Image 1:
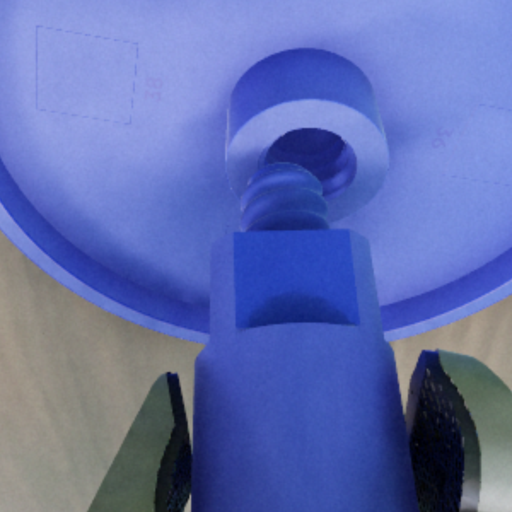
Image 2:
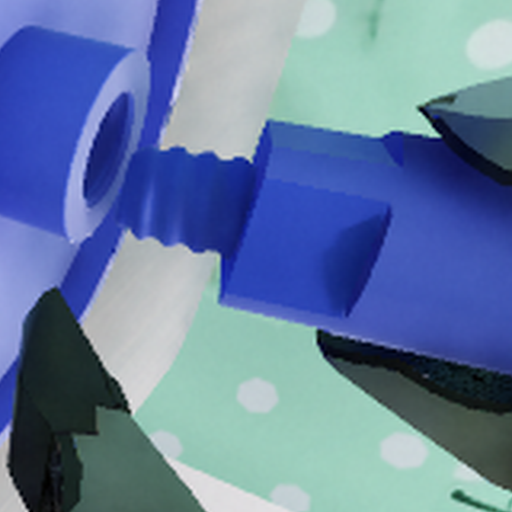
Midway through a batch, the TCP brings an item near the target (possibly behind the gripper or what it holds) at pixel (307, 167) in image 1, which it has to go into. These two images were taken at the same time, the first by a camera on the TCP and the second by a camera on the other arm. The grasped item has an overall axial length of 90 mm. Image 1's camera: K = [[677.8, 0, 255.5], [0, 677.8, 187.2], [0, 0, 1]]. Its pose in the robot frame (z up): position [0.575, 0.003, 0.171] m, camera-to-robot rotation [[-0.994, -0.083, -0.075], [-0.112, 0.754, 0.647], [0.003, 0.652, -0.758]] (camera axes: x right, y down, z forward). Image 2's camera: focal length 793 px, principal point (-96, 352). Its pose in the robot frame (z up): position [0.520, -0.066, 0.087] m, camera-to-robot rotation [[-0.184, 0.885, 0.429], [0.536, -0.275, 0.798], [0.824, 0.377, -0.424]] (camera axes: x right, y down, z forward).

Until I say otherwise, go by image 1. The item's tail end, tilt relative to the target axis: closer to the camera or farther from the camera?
farther
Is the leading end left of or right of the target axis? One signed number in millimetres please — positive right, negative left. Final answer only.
-7.0
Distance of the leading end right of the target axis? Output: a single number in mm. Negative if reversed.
-7.0
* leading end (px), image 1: (281, 181)
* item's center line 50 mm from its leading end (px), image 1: (293, 368)
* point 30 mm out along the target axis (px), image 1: (315, 249)
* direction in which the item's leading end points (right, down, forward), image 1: [-0.03, -0.81, 0.58]
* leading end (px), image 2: (123, 186)
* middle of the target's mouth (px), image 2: (108, 150)
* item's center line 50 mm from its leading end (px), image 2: (360, 234)
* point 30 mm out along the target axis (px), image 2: (242, 189)
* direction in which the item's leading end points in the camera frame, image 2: [-0.93, -0.25, 0.25]
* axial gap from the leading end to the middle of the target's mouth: 5.4 mm
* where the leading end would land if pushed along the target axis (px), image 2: (101, 180)
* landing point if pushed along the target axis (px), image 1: (280, 168)
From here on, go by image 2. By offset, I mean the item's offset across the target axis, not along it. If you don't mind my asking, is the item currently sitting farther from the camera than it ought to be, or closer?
farther
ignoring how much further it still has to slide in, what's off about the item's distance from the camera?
it's too far
